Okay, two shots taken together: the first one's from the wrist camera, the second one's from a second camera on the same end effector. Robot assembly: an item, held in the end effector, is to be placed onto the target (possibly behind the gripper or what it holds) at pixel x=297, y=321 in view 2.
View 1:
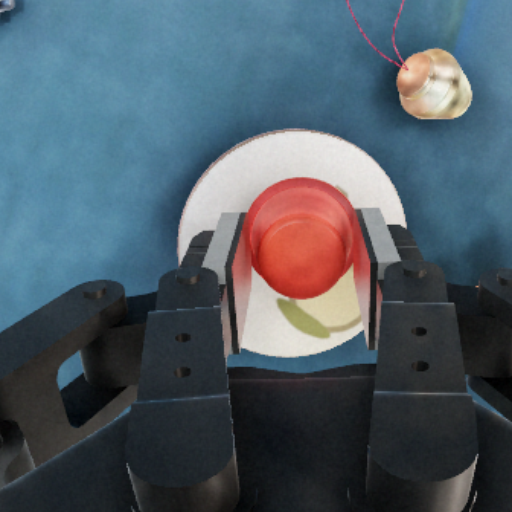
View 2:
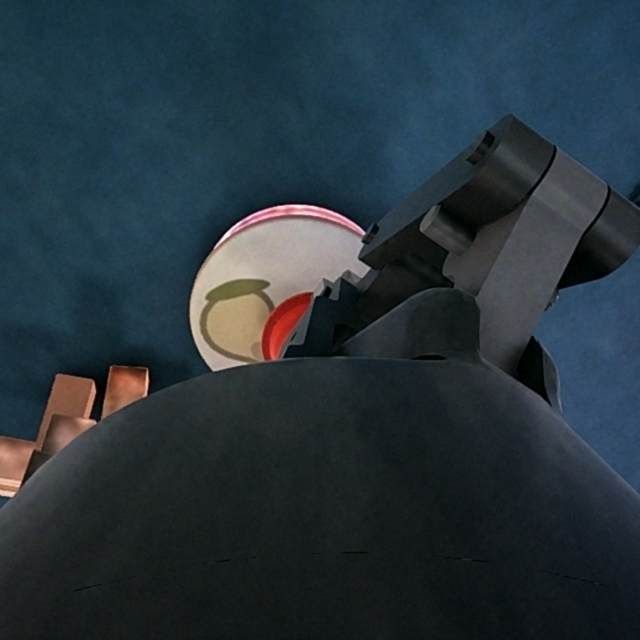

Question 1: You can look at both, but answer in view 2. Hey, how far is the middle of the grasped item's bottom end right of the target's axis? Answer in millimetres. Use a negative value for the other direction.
4.8

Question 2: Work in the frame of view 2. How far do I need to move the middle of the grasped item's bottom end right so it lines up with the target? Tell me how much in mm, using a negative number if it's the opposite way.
-4.8

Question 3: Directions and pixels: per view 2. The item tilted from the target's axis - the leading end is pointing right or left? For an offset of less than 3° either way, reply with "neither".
Left

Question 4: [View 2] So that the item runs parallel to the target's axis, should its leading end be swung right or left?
Right

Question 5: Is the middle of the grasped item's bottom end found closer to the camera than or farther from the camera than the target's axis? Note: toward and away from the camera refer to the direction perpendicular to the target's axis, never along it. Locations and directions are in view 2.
Farther

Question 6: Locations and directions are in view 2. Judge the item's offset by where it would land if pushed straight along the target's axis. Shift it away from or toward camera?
Toward

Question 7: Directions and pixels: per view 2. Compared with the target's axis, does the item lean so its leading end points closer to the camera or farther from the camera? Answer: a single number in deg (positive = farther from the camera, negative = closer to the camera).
9

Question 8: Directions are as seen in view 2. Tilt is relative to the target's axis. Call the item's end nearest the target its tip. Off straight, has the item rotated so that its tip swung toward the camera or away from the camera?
Away from the camera
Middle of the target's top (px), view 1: [297, 249]
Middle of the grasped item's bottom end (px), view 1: [301, 234]
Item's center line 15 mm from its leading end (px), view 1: [301, 247]
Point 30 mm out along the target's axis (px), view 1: [320, 277]
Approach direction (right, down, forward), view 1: [-0.16, -0.13, 0.98]
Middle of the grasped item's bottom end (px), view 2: [312, 340]
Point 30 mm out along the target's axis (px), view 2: [298, 370]
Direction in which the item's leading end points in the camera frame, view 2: [-0.16, -0.32, 0.93]
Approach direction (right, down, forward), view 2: [-0.04, -0.48, 0.88]
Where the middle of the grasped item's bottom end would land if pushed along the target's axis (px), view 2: [311, 330]
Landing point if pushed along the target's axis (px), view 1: [296, 229]
